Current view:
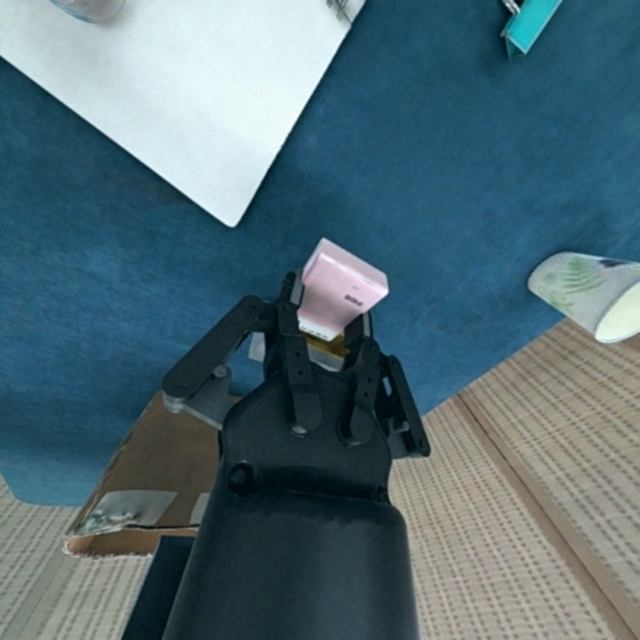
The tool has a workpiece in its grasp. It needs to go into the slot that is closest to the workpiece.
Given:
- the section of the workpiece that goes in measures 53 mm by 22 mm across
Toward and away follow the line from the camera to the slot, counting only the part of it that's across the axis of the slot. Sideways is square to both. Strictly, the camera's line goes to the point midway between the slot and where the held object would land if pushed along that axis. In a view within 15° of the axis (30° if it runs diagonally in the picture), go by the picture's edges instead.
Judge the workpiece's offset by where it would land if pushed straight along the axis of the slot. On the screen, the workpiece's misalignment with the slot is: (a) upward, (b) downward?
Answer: (a) upward

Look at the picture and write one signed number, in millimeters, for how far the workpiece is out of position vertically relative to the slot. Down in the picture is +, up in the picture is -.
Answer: -22.3 mm

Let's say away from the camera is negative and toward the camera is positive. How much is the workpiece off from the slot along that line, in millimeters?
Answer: +10.9 mm

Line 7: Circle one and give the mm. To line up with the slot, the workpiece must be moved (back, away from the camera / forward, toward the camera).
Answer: Back, away from the camera, 10.9 mm

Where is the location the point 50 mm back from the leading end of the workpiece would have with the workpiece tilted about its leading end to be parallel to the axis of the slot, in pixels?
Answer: (340, 293)

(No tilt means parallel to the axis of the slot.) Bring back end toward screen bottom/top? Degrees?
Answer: Toward screen bottom, 6°

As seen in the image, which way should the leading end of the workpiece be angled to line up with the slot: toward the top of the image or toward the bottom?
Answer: top

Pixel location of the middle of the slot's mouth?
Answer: (325, 338)

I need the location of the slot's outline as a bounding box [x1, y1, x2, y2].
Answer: [297, 316, 348, 360]

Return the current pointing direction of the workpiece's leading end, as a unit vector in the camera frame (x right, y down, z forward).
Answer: [-0.49, 0.52, 0.70]

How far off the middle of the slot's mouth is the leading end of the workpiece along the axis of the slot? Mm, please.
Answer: 3.5 mm

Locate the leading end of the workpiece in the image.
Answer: (306, 323)

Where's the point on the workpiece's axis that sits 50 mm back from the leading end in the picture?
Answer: (336, 287)

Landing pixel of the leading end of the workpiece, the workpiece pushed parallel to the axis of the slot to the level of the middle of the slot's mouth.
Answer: (304, 324)

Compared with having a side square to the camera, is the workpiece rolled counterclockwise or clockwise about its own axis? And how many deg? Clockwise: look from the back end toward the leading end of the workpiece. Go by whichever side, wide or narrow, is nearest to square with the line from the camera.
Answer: Counterclockwise, 23°

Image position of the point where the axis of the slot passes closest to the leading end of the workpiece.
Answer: (327, 337)

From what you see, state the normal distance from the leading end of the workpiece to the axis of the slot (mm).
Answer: 24.8 mm

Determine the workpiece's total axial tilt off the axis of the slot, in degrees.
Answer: 6°
